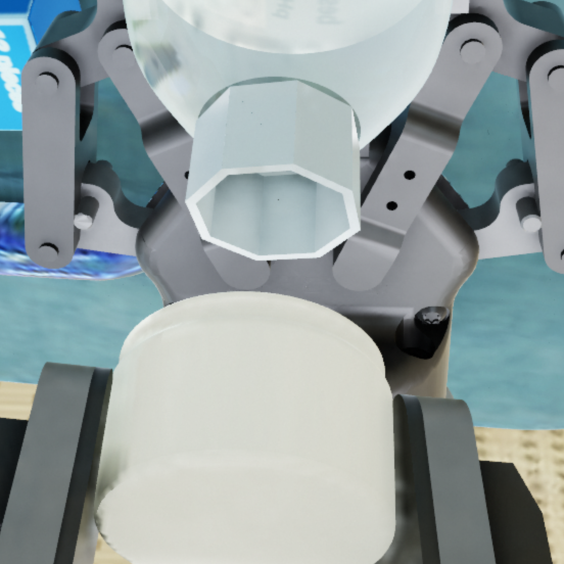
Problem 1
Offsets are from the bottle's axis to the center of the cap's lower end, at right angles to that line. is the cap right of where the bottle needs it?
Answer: no
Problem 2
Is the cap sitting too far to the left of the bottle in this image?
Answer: Yes
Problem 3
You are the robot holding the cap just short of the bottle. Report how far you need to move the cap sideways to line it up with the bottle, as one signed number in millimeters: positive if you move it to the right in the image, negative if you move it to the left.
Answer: +1.7 mm
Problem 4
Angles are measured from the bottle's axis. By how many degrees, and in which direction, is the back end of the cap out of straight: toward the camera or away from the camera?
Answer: 8°, toward the camera
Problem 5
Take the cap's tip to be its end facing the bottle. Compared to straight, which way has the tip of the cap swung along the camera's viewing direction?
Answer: Away from the camera
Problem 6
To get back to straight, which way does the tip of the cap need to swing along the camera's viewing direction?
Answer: Toward the camera
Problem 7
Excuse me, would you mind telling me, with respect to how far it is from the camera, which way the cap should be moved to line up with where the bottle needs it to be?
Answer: Farther from the camera
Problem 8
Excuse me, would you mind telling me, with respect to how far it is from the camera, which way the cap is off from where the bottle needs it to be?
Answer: Too near the camera
